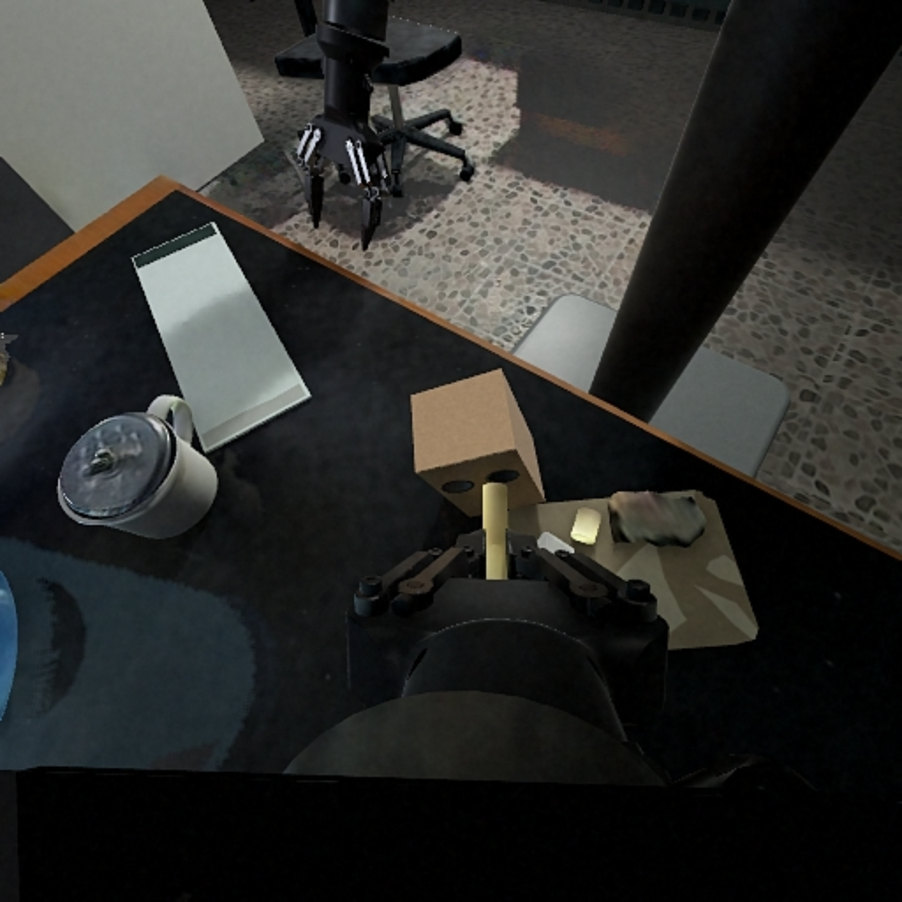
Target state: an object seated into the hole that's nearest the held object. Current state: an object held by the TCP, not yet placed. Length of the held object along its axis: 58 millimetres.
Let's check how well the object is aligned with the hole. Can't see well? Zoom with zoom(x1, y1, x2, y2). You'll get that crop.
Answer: zoom(400, 430, 580, 610)
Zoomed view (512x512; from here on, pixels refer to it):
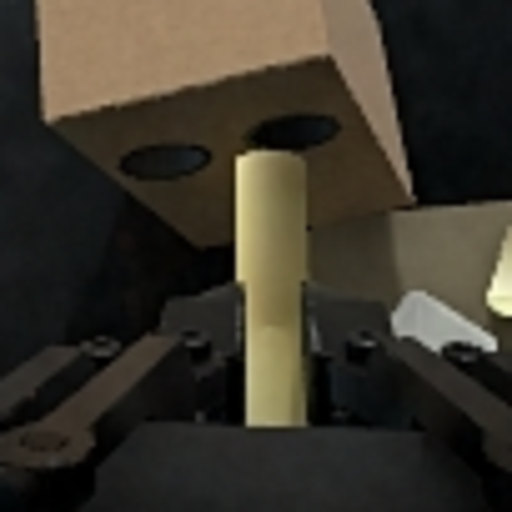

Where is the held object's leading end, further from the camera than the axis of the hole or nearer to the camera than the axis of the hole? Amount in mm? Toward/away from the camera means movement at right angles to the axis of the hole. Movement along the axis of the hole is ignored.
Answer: Hard to tell from this view: somewhere between 11 mm nearer and 1 mm further. A closer look or another angle would help.

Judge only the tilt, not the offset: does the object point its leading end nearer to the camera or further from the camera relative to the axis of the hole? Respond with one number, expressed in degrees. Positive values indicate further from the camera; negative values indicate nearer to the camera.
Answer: -2

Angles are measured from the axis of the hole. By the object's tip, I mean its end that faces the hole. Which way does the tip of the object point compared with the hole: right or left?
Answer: Right

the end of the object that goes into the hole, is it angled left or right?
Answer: right
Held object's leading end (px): [269, 161]
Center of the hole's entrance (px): [292, 133]
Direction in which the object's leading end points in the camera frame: [0.03, -0.91, 0.40]
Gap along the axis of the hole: 6 mm
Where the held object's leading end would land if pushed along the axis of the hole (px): [265, 132]
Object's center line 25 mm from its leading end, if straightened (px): [287, 281]
